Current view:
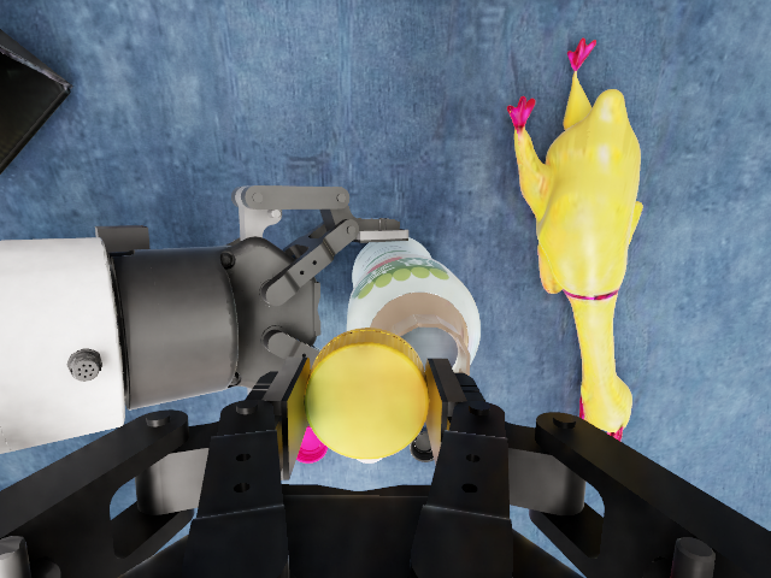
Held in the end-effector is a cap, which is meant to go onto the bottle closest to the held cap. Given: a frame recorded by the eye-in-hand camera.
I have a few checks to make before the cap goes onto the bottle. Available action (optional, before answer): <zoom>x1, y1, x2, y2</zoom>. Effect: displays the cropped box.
<zoom>210, 198, 590, 578</zoom>
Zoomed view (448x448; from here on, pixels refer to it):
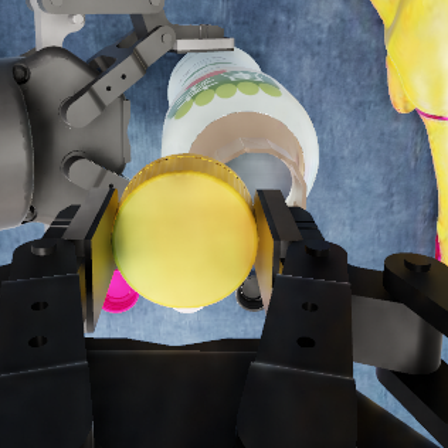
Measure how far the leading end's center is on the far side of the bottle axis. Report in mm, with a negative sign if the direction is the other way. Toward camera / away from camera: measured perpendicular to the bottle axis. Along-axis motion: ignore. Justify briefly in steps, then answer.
Leading end at [186, 218], bottle at [255, 198]
Gap along the axis ≈ 15.2 mm
Pushed straight on, it lands at [185, 199]
Its miss has a component of 16.3 px nearer to the camera
Scale that way ≈ 2.99 px/mm
Offset = 16.3 / 2.99 = 5.5 mm
=> -5.5
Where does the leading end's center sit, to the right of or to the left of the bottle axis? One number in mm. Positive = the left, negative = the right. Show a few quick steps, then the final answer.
Leading end at [186, 218], bottle at [255, 198]
Gap along the axis ≈ 15.2 mm
Pushed straight on, it lands at [185, 199]
Its miss has a component of 68.9 px to the left
Scale that way ≈ 3.16 px/mm
Offset = 68.9 / 3.16 = 21.8 mm
=> 21.8
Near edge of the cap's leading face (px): [169, 154]
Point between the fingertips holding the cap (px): [185, 229]
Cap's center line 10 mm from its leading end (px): [185, 232]
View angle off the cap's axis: 22 deg
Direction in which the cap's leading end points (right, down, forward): [-0.01, -0.18, 0.98]
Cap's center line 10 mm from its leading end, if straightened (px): [187, 232]
